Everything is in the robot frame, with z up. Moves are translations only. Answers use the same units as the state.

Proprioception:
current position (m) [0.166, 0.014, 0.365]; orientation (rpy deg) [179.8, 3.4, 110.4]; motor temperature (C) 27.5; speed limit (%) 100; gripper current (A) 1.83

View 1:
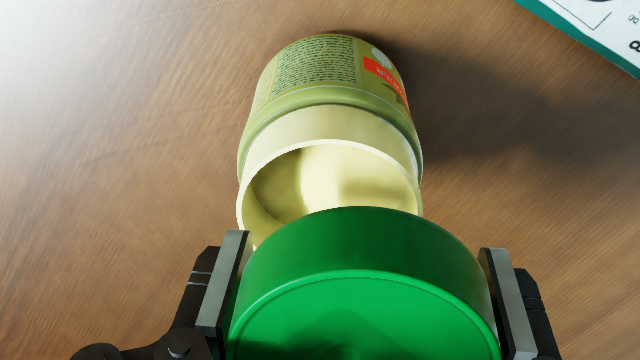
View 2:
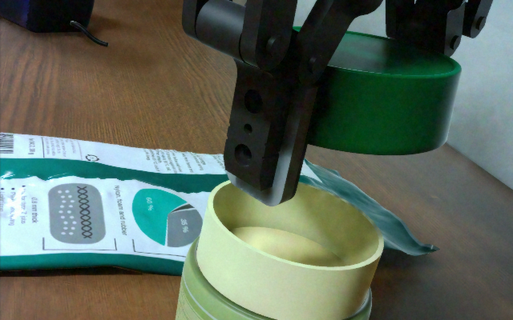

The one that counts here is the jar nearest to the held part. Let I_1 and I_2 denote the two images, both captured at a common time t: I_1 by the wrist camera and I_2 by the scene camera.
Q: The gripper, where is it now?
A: [0.166, 0.014, 0.365]

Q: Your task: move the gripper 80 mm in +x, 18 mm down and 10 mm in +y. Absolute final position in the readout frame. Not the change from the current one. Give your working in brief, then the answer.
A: Now at [0.166, 0.014, 0.365]
Move by [0.080, 0.010, -0.018]
x: 0.166 + 0.080 = 0.246
y: 0.014 + 0.010 = 0.024
z: 0.365 - 0.018 = 0.347
Answer: [0.246, 0.024, 0.347]

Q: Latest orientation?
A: [179.8, 3.4, 110.4]

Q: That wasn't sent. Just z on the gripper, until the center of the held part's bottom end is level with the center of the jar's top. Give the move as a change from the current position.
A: [0.000, 0.000, -0.037]
